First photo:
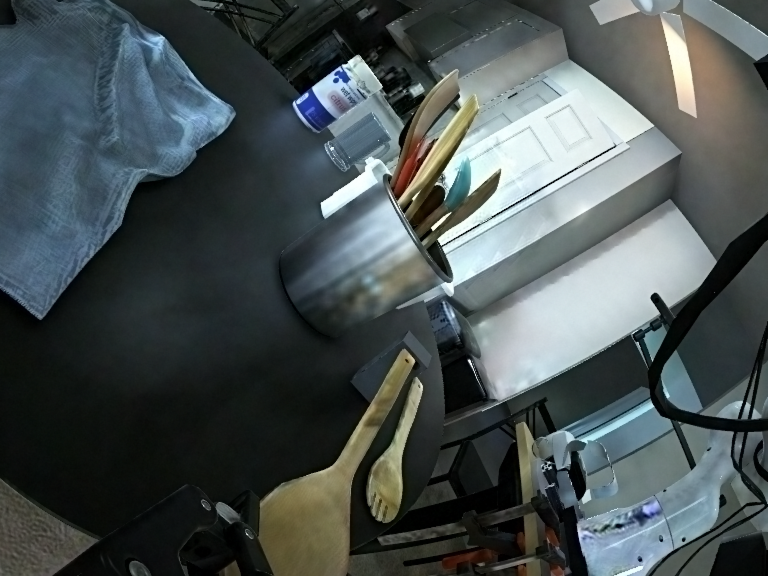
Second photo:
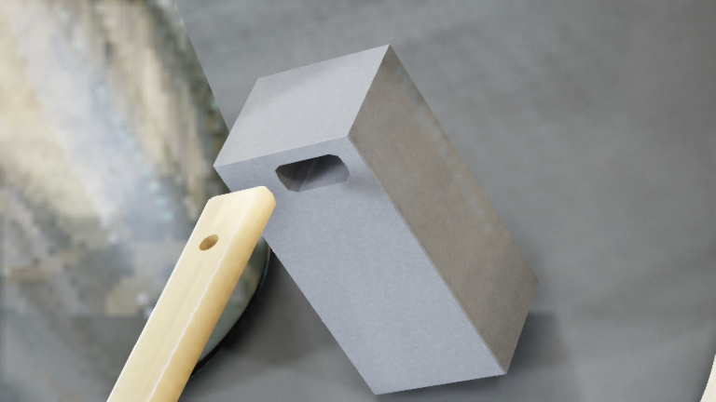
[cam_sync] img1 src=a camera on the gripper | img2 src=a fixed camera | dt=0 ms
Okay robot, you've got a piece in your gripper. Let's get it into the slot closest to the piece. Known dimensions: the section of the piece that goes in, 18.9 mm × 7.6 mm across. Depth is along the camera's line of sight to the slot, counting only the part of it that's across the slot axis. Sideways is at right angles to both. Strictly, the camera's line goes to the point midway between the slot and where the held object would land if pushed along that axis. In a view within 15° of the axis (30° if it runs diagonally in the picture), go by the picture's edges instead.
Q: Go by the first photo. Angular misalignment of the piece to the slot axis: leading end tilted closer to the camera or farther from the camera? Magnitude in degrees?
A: Farther, 1°

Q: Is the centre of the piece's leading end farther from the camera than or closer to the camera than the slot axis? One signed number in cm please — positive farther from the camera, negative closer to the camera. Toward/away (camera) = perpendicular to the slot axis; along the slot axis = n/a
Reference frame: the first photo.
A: -1.13

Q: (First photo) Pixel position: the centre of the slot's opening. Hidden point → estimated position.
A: (412, 362)

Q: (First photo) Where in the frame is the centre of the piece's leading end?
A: (408, 355)

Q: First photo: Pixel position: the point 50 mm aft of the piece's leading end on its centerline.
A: (398, 374)

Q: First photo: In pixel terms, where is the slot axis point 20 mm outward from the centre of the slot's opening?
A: (409, 369)

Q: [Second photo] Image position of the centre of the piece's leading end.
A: (244, 198)

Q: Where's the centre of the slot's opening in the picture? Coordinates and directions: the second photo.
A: (313, 173)

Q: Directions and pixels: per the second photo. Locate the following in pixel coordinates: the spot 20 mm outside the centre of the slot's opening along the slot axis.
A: (287, 227)

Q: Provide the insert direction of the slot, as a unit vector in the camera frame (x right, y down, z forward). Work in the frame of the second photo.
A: [0.30, -0.67, 0.68]

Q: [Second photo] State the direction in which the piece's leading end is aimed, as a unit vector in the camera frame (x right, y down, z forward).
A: [0.31, -0.67, 0.68]

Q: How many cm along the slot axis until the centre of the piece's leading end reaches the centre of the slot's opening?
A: 1.40 cm

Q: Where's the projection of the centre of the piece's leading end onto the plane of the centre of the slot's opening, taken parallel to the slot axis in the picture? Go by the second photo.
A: (262, 161)

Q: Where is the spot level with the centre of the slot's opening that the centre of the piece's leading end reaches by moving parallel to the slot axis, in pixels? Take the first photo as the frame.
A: (410, 351)
